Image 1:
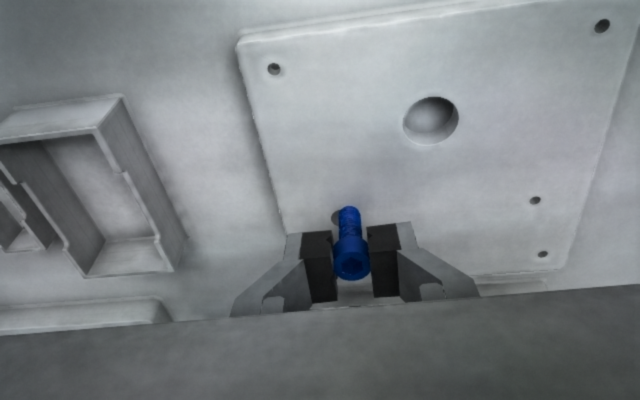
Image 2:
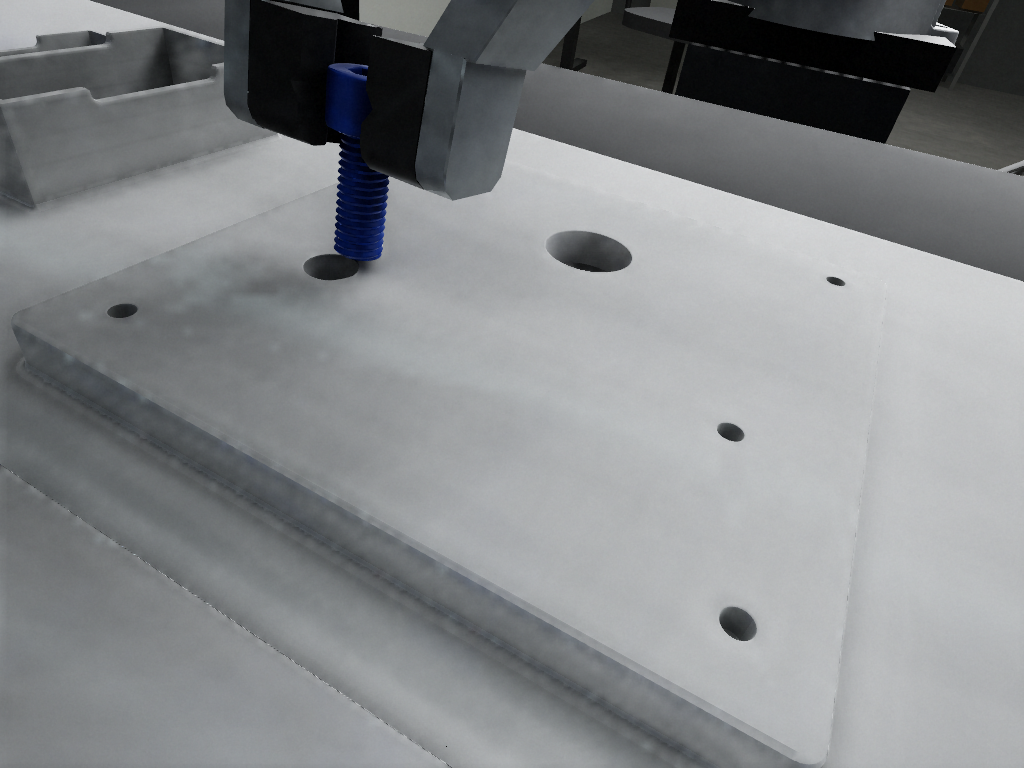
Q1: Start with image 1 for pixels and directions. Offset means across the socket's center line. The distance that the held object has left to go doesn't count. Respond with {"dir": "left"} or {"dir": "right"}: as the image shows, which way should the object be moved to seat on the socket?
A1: {"dir": "left"}
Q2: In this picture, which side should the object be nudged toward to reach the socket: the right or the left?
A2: It should be nudged toward the left.
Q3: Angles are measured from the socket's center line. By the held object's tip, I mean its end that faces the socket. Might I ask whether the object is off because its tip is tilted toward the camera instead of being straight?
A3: No
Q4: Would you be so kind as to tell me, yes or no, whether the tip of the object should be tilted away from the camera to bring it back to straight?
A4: No
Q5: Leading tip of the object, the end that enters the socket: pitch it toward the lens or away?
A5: Toward the lens
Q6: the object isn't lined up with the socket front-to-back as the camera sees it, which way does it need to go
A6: back, away from the camera
